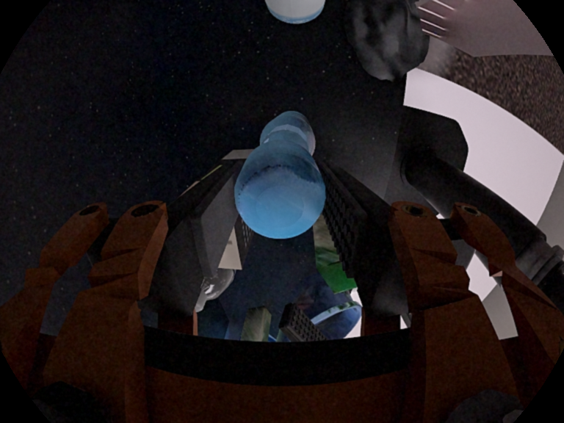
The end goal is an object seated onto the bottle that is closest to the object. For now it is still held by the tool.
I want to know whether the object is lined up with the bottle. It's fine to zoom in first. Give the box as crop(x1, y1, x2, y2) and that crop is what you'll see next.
crop(210, 100, 350, 240)
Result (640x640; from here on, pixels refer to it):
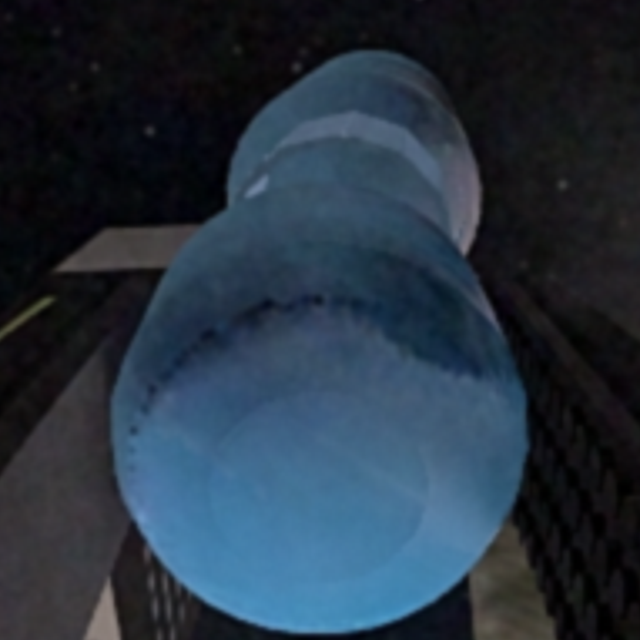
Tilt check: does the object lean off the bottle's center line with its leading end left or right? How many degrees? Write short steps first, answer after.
Leading end at (320, 350)
30 mm back along its center line: (318, 478)
If it were straight, that would be at (289, 472)
The difference has a component of 30.2 px right
At about 11.78 px/mm, that's 30.2 / 11.78 = 2.6 mm
Its back end leans asin(2.6 / 30) = 5° that way, so its leading end points left
So: left, 5 deg
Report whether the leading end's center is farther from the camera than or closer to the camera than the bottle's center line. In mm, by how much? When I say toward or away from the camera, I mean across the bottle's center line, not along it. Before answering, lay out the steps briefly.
Leading end at (320, 350), bottle at (338, 249)
Gap along the axis ≈ 31.1 mm
Pushed straight on, it lands at (339, 275)
Its miss has a component of 24.8 px farther from the camera
Scale that way ≈ 6.79 px/mm
Offset = 24.8 / 6.79 = 3.7 mm
So: farther, 3.7 mm
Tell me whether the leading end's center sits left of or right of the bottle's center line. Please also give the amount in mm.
right, 1.1 mm
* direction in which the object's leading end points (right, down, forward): [0.00, -0.50, 0.86]
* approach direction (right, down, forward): [0.08, -0.49, 0.87]
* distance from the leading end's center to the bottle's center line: 3.8 mm
